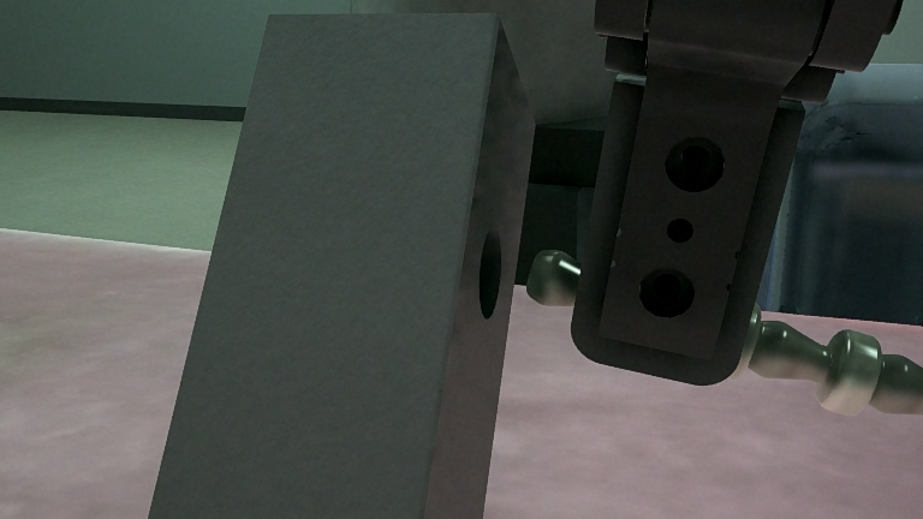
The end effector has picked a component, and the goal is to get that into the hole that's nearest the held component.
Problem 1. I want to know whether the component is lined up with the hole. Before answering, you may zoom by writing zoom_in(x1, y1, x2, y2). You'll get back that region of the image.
zoom_in(460, 90, 870, 500)
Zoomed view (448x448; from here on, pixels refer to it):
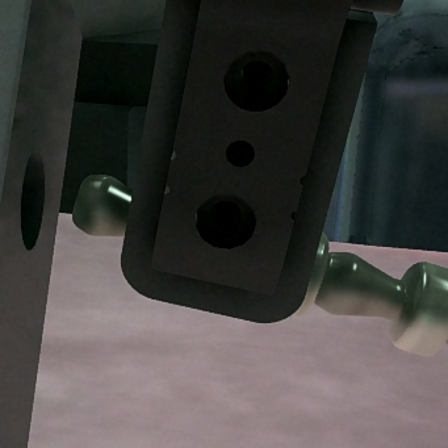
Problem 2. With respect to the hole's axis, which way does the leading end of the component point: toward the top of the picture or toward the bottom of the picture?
Up
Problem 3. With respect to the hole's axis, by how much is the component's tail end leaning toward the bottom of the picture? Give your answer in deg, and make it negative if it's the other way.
+13
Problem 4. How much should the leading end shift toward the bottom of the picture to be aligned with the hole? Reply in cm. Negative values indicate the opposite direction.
+0.1
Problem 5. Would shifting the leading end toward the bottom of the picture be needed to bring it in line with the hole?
Yes
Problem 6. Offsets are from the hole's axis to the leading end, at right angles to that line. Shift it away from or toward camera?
Toward
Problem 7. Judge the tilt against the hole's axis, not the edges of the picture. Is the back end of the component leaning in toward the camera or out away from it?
away
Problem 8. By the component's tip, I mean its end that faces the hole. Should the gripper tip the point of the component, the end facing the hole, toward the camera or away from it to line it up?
Away from it
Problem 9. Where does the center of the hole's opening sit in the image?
(33, 200)
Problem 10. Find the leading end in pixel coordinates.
(77, 198)
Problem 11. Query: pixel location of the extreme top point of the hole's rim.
(36, 150)
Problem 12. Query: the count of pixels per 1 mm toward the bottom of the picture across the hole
7.5
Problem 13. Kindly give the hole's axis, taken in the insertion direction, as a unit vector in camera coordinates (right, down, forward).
[-0.96, -0.07, 0.26]
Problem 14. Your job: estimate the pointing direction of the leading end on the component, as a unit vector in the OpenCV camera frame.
[-0.94, -0.29, 0.16]
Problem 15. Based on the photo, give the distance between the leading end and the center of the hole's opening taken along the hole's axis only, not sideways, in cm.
0.6 cm
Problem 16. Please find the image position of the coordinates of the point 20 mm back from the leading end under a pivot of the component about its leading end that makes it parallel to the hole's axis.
(231, 210)
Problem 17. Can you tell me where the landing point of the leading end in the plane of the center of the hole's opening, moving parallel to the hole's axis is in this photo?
(36, 195)
